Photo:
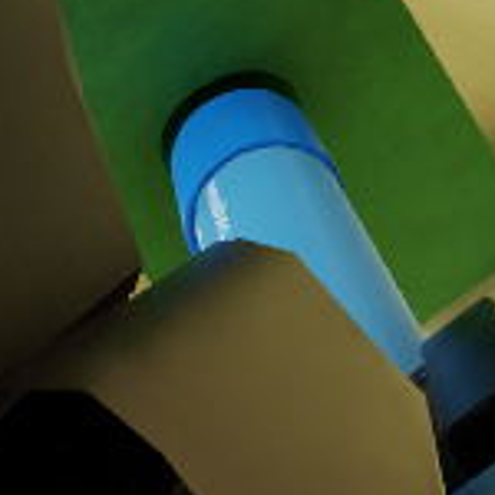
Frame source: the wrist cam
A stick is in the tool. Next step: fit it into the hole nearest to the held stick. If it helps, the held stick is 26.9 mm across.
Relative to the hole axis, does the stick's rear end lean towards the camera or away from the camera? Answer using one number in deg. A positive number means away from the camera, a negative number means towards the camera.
-18
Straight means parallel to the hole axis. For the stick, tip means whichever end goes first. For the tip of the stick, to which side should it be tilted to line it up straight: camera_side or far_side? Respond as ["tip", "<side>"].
["tip", "camera_side"]
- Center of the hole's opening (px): [232, 129]
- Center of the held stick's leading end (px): [242, 154]
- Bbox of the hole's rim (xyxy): [160, 70, 300, 185]
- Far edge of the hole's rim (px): [253, 174]
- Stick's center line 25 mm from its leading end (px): [272, 229]
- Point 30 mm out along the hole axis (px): [290, 251]
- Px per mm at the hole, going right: 5.4
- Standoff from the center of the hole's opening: 7.3 mm
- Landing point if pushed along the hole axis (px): [230, 128]
